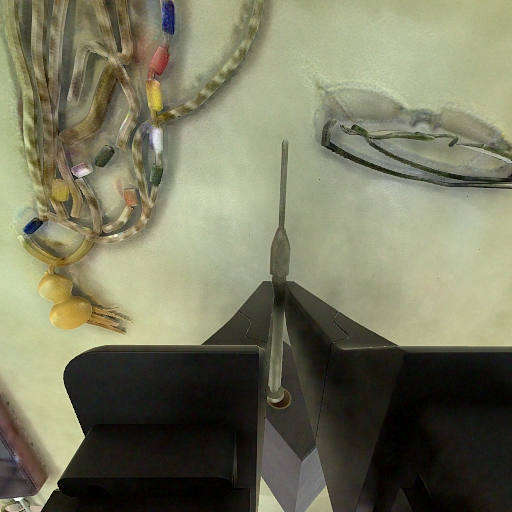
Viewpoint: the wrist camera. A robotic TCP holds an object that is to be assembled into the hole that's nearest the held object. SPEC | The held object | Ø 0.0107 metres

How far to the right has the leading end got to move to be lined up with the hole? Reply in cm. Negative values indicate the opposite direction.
+0.3
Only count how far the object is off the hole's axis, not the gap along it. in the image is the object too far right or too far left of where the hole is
too far left
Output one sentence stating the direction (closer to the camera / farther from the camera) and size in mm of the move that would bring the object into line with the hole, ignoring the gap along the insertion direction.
Move it 7 mm farther from the camera.
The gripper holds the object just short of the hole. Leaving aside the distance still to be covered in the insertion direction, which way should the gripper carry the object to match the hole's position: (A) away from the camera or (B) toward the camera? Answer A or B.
A
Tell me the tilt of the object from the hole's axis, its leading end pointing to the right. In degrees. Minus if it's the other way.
+0.7
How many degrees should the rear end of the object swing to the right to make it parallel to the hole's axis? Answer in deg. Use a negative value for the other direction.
+0.7
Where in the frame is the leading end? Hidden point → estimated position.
(273, 395)
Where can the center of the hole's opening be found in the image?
(278, 397)
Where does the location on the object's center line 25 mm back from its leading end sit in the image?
(275, 357)
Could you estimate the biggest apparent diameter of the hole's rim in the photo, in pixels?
23
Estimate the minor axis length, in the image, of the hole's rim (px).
19
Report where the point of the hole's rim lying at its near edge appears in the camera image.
(278, 407)
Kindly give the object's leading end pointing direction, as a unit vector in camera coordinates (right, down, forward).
[-0.01, 0.95, 0.32]
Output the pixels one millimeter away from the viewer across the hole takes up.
1.6
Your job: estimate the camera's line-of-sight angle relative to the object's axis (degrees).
40.6
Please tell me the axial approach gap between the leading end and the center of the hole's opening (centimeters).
0.8
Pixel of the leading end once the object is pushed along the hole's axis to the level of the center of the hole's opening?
(272, 407)
